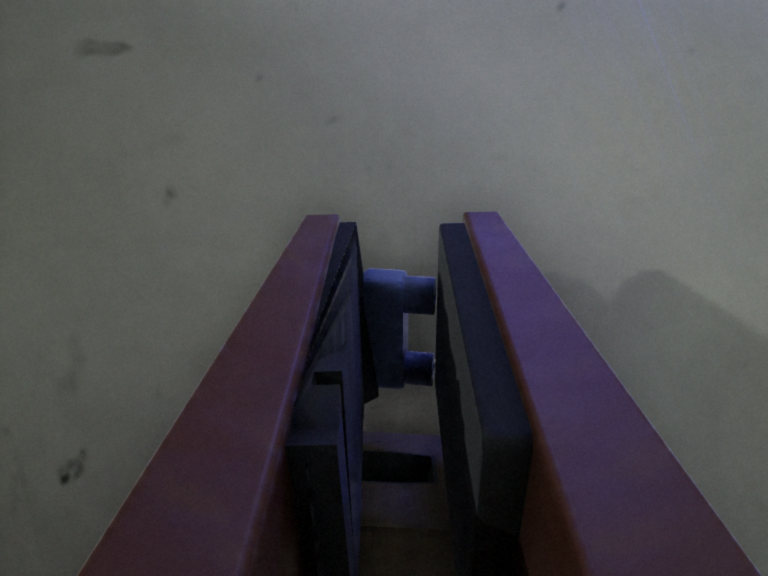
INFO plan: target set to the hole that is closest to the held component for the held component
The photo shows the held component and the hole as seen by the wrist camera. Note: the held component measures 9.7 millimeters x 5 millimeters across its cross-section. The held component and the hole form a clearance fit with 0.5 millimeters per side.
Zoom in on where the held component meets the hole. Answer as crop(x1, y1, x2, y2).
crop(170, 190, 520, 540)
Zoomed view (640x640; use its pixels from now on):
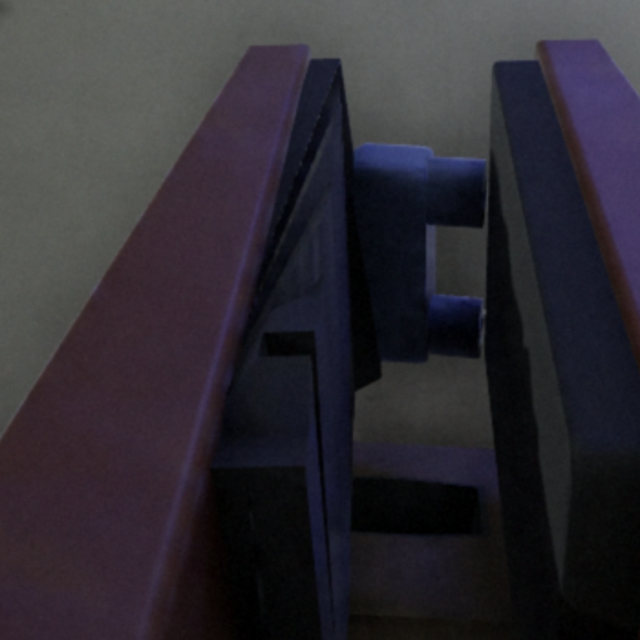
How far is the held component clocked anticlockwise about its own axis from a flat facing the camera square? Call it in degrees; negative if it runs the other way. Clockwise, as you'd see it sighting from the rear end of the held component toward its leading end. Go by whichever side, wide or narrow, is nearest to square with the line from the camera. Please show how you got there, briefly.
Across its leading end, its midline runs from (360, 345) to (480, 356)
Square to the camera, that would run from (359, 352) to (480, 349)
So it's rolled about 9° clockwise
Answer: -9
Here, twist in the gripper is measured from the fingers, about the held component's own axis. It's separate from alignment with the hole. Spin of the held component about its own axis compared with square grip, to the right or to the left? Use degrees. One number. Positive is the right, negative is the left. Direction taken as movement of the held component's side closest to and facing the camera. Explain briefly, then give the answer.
Across its leading end, its midline runs from (360, 345) to (480, 356)
Square in the fingers, that would run from (359, 351) to (480, 350)
So it's rolled about 8° to the left
Answer: -8
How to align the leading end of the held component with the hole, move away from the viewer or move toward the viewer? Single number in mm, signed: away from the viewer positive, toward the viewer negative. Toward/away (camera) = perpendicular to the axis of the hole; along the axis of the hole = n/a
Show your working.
Leading end at (420, 351), hole at (411, 506)
Gap along the axis ≈ 9.0 mm
Pushed straight in, it lands at (410, 443)
Its miss has a component of 62.5 px away from the viewer
Scale that way ≈ 8.26 px/mm
Offset = 62.5 / 8.26 = 7.6 mm
Answer: -7.6
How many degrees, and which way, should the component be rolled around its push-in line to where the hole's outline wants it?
10° counterclockwise.
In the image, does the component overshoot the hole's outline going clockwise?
Yes.
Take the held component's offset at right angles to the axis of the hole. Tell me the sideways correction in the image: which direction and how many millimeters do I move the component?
Right, 0.7 mm
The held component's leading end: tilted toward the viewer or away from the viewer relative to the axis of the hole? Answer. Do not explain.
Away
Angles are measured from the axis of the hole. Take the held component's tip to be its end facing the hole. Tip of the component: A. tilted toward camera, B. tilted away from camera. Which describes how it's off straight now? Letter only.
B
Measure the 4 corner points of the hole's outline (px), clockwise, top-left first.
(343, 476), (477, 484), (485, 538), (340, 530)
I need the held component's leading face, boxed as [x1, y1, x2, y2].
[357, 325, 482, 372]
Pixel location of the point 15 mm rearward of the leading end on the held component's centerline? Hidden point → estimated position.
(416, 196)
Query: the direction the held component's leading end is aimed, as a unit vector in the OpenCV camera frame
[0.03, 0.84, 0.54]
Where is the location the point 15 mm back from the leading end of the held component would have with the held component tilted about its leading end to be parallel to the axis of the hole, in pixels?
(438, 177)
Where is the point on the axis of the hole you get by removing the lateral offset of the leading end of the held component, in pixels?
(422, 407)
